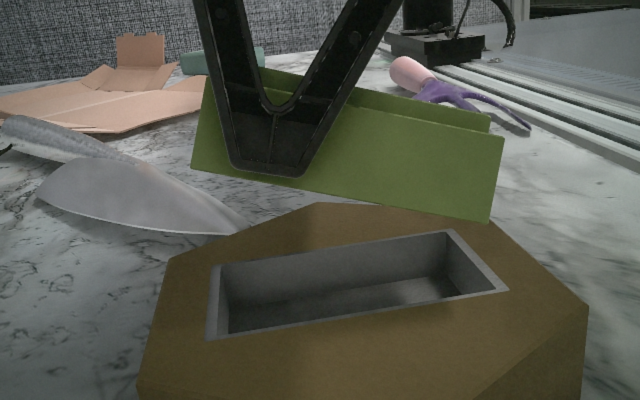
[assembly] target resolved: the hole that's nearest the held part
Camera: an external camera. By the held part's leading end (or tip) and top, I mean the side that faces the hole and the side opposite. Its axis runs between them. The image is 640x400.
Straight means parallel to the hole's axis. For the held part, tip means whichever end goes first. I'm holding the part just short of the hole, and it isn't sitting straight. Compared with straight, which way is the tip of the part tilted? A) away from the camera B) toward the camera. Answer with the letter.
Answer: B

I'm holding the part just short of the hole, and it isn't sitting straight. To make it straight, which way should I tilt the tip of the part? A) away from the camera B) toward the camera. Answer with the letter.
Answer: A

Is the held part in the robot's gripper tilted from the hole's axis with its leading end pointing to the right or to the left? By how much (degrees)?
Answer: 16° left

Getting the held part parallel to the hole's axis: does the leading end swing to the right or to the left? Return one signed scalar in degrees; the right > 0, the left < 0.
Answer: 16

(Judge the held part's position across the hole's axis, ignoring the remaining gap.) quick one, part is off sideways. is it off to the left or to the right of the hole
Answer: to the left

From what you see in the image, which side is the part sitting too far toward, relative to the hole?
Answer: The left

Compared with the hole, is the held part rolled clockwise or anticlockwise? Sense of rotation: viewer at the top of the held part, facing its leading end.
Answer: Clockwise

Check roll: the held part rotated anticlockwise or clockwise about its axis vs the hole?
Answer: Clockwise

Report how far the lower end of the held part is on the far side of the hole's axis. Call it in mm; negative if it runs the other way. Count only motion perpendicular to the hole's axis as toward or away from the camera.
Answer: -2.2

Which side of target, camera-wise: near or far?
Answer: Near.

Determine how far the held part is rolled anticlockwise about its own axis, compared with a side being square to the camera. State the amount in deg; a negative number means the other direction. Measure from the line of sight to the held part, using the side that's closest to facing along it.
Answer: 7
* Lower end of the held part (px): (334, 194)
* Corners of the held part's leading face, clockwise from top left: (189, 168), (207, 170), (440, 214), (488, 225)
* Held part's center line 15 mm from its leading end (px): (346, 131)
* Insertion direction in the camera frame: [0.10, 0.93, 0.36]
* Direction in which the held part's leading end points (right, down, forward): [-0.19, 0.98, 0.03]
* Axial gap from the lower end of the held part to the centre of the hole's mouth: 23.3 mm
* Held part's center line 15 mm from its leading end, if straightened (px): (328, 132)
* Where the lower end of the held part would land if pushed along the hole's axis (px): (342, 281)
